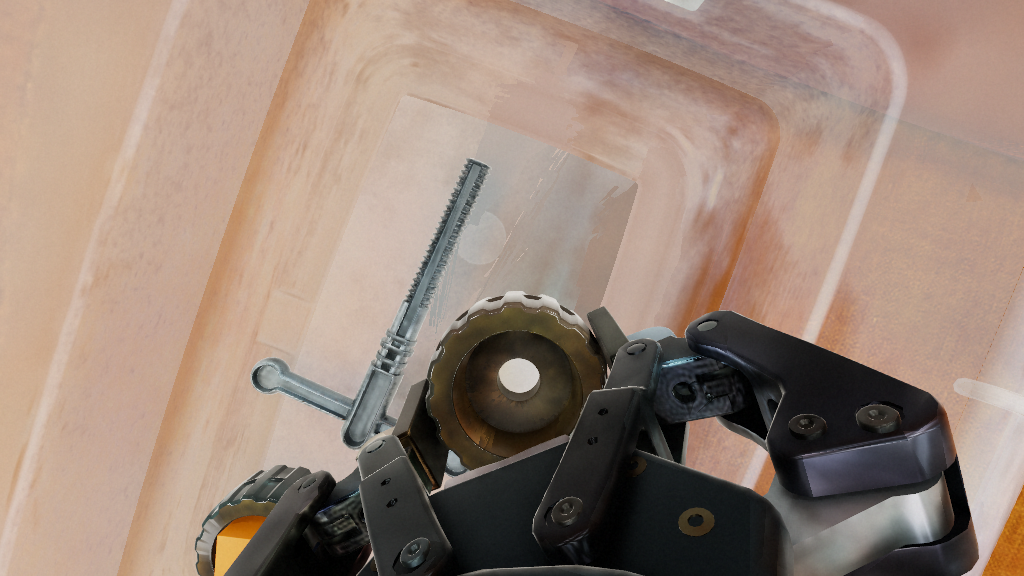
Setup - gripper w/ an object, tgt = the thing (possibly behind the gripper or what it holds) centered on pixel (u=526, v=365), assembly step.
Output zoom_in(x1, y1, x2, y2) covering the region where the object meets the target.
zoom_in(440, 260, 660, 480)
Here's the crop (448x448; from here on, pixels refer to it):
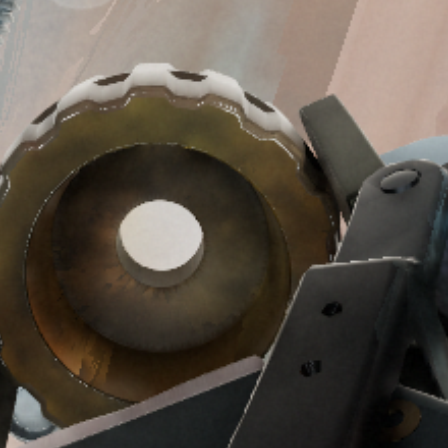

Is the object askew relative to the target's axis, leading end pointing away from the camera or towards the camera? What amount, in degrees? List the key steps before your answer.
If it were straight, the object would be seen about 17° from end-on
It's seen about 13° from end-on
Its tail end leans 17 - 13 = 4° towards the camera, so its leading end points away from the camera
Answer: Away, 4°

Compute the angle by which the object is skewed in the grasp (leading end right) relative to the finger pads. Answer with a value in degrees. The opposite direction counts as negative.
-2
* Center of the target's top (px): [176, 214]
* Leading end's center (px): [161, 228]
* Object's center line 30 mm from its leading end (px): [157, 272]
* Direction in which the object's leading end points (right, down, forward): [0.04, -0.05, 1.00]
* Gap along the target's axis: 9.1 mm
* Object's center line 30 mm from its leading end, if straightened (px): [151, 283]
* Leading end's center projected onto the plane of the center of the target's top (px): [163, 215]
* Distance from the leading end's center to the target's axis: 2.5 mm
